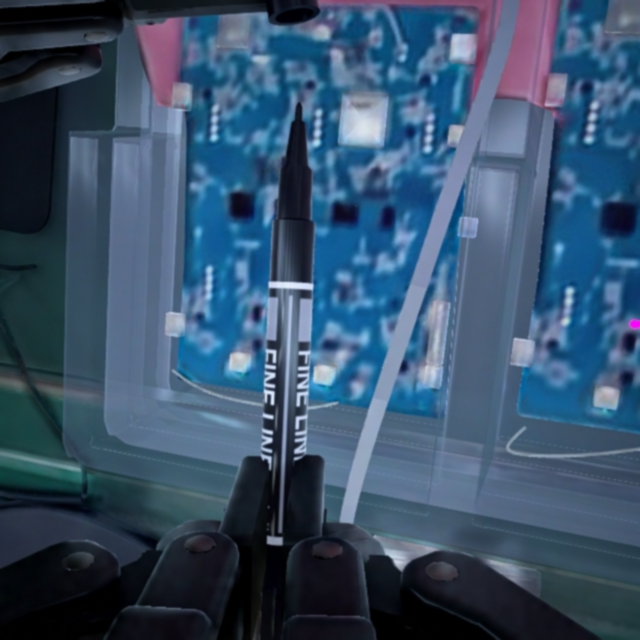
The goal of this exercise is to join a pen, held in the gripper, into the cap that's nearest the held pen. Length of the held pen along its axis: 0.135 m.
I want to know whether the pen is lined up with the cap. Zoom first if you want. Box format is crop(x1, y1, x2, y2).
crop(110, 0, 400, 290)
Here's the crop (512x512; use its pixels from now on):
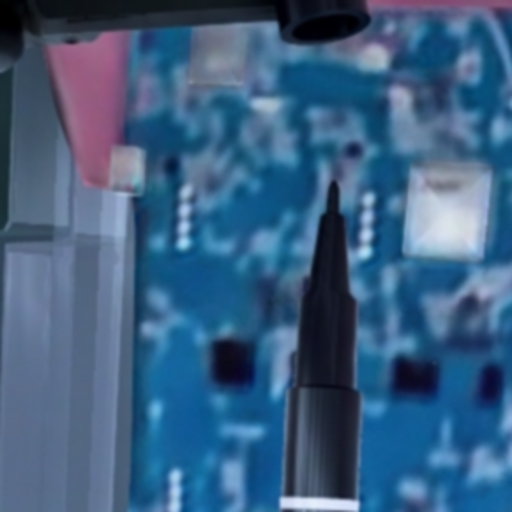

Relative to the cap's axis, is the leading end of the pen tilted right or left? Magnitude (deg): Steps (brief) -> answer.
Leading end at (334, 181)
30 mm back along its center line: (323, 420)
If it were straight, that would be at (372, 418)
The difference has a component of 49.0 px left
At about 7.9 px/mm, that's 49.0 / 7.9 = 6.2 mm
Its back end leans asin(6.2 / 30) = 12° that way, so its leading end points right
Final answer: Right, 12°

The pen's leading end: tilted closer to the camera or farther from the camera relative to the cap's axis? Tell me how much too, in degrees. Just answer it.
Farther, 4°

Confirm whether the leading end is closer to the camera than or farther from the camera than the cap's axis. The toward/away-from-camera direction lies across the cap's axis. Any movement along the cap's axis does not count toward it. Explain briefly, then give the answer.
Leading end at (334, 181), cap at (325, 27)
Gap along the axis ≈ 15.7 mm
Pushed straight in, it lands at (313, 54)
Its miss has a component of 24.4 px farther from the camera
Scale that way ≈ 2.81 px/mm
Offset = 24.4 / 2.81 = 8.7 mm
Final answer: Farther

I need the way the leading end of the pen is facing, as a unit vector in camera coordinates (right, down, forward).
[0.05, -1.00, -0.02]

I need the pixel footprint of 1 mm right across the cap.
8.5

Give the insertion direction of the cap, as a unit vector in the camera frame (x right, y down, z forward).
[-0.16, -0.98, -0.08]
